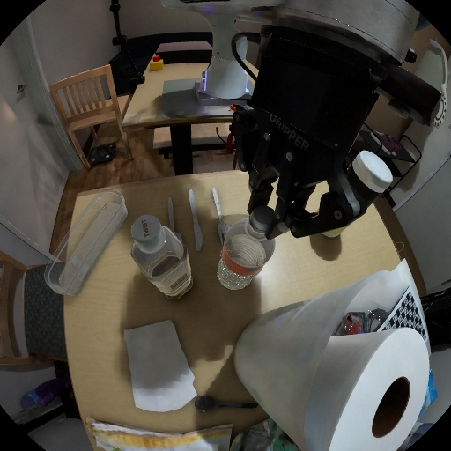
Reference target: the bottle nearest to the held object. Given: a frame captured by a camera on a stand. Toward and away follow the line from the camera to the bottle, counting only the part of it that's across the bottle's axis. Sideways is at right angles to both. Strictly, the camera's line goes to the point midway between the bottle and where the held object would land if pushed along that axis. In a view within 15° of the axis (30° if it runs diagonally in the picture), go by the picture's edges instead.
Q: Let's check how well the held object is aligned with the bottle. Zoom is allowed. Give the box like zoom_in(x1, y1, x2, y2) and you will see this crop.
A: zoom_in(210, 180, 310, 280)
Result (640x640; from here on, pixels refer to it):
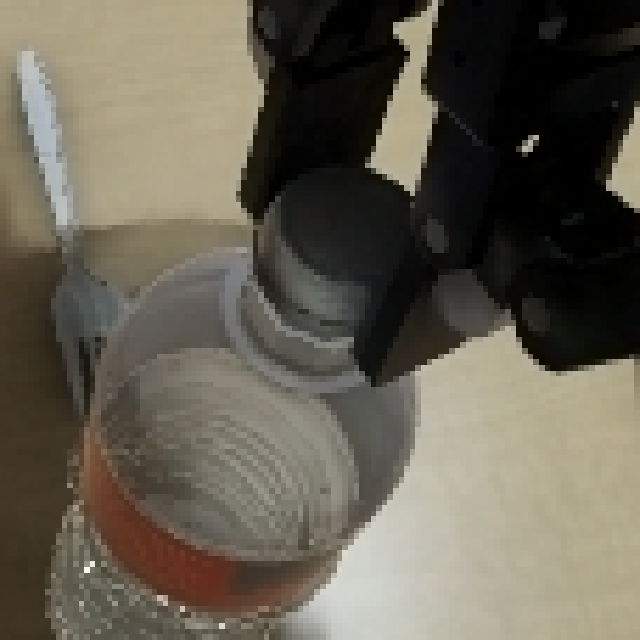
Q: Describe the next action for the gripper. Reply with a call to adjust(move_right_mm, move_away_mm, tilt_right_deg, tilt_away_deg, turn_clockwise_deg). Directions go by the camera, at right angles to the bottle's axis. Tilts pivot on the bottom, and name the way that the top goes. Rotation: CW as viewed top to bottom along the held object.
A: adjust(-1.0, -3.0, 5, -3, 0)
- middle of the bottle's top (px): (323, 284)
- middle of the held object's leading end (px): (339, 264)
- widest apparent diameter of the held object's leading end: 180 px
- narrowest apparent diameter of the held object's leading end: 139 px
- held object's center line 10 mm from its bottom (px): (352, 228)
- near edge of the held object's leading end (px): (305, 331)
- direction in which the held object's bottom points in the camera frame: [-0.06, 0.57, 0.82]
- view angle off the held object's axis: 38°
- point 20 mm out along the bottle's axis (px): (355, 220)
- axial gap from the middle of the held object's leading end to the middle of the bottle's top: 3.0 mm
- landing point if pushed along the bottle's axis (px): (335, 273)
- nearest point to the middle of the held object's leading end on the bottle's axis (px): (327, 275)
